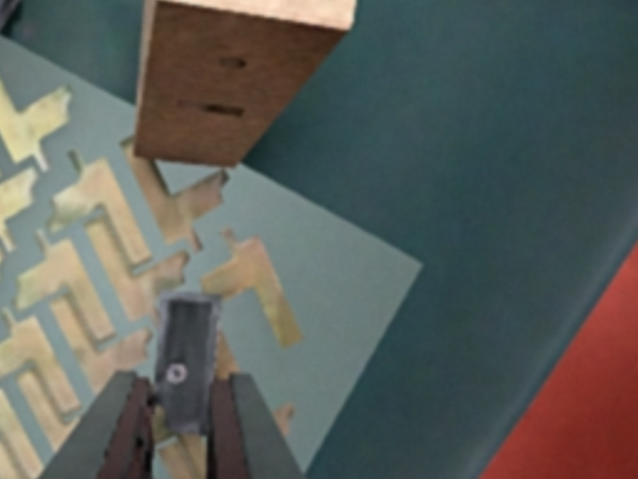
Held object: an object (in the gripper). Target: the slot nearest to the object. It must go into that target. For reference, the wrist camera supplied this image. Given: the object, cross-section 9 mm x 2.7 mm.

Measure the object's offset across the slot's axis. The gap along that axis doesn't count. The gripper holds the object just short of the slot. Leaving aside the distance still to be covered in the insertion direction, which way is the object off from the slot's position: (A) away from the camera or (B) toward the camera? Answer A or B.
B
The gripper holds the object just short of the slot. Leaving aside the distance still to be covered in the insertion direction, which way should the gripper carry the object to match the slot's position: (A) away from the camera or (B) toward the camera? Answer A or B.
A
